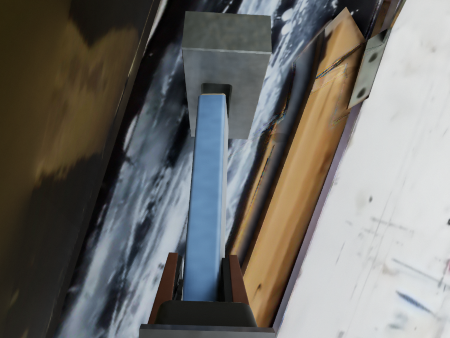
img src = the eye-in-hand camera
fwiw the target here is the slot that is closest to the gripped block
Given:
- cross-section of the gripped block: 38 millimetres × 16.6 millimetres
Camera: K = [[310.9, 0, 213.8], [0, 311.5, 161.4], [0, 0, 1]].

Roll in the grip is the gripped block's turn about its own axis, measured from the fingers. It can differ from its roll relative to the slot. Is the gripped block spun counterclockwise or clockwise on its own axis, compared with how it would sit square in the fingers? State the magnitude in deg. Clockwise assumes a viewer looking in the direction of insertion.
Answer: 9 degrees counterclockwise
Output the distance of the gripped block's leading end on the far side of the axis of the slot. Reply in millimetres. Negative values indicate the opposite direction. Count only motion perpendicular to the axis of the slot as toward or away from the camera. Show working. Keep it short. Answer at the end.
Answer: Leading end at (214, 107), slot at (215, 102)
Gap along the axis ≈ 2.5 mm
Pushed straight in, it lands at (214, 104)
Its miss has a component of 1.8 px away from the camera
Scale that way ≈ 0.85 px/mm
Offset = 1.8 / 0.85 = 2.1 mm
So: 2.1
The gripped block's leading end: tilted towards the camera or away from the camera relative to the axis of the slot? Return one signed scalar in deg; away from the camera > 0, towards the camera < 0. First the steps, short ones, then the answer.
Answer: If it were straight, the gripped block would be seen about 58° from end-on
It's seen about 53° from end-on
Its back end leans 58 - 53 = 5° towards the camera, so its leading end points away from the camera
So: 5
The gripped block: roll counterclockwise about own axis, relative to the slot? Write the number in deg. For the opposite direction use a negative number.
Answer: 7
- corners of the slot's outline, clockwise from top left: (200, 82), (232, 84), (228, 119), (201, 117)
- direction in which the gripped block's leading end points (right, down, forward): [0.05, -0.89, 0.45]
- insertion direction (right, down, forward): [0.05, -0.92, 0.38]
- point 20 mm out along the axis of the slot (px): (214, 129)
